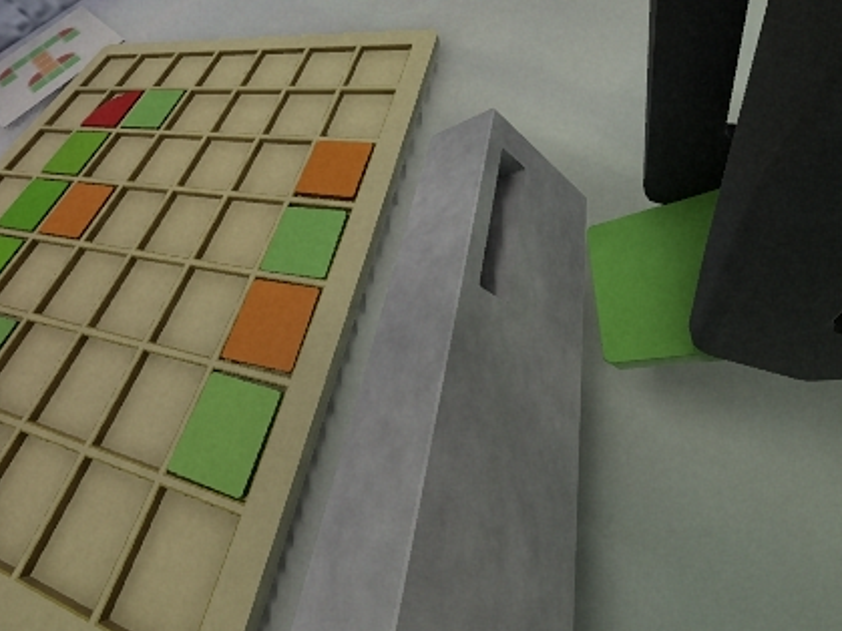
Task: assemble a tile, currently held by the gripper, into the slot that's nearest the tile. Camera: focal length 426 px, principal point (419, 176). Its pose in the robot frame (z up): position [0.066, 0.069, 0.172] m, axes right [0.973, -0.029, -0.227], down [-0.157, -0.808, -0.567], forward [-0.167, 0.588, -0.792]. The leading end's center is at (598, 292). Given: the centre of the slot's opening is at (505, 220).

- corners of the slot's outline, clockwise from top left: (502, 146), (526, 168), (509, 304), (478, 285)
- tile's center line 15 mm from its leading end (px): (692, 273)
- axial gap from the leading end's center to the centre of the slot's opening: 11.2 mm
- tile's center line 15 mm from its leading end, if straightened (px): (694, 286)

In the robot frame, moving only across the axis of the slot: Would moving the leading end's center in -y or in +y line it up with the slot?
+y

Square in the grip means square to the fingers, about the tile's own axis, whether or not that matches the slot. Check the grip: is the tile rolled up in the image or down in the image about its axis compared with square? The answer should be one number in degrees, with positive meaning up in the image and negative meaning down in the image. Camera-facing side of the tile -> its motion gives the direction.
-10.3

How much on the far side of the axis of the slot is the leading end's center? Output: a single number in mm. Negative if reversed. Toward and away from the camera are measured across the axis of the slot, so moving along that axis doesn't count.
7.4

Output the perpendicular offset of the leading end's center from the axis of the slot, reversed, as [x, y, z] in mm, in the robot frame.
[-4.6, 11.2, 11.6]

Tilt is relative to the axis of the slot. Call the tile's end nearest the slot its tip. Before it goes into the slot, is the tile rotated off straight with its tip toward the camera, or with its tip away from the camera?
It's rotated with its tip toward the camera.

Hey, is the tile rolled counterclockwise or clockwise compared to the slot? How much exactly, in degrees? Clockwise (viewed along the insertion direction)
counterclockwise, 0.1 deg

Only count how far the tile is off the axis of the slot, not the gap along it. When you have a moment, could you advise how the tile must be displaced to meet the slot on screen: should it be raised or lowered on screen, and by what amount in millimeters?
Raised, 15.1 mm

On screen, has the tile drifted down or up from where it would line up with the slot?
Down

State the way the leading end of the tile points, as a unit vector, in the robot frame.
[-0.86, 0.08, -0.50]

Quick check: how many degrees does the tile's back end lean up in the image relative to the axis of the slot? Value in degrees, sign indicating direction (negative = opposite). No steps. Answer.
6.5
